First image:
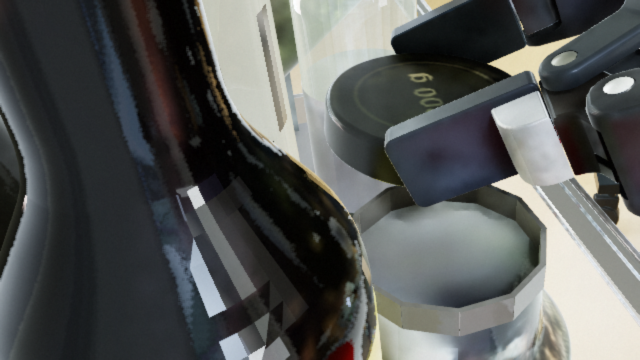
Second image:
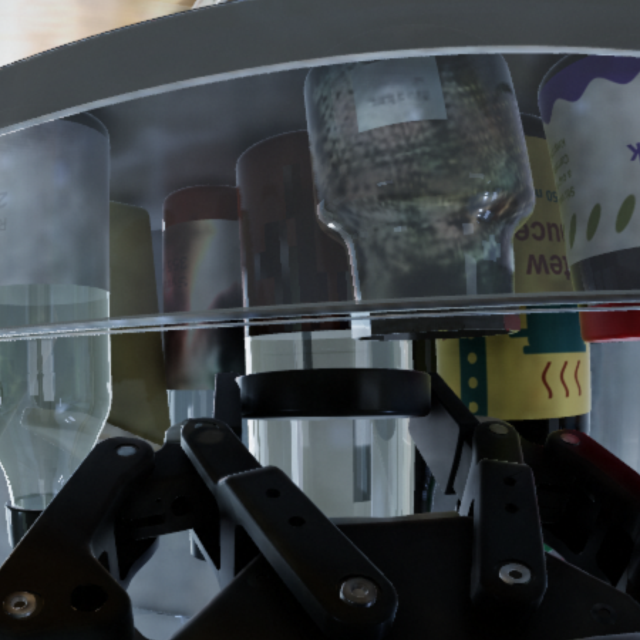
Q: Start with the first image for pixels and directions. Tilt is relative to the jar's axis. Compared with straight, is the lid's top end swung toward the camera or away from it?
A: The top end is swung away from the camera.
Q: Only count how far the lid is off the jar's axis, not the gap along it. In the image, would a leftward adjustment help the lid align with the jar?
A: No
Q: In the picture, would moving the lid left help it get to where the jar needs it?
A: No
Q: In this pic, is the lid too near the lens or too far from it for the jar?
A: Too far
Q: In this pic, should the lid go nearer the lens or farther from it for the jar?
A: Nearer
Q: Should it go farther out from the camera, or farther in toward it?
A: Farther in toward the camera, 32.3 mm.
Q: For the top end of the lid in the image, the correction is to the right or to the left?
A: left
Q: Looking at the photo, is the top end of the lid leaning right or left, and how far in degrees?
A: Right, 6°
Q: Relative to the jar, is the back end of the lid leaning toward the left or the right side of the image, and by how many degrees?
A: Toward the right side, 6 degrees
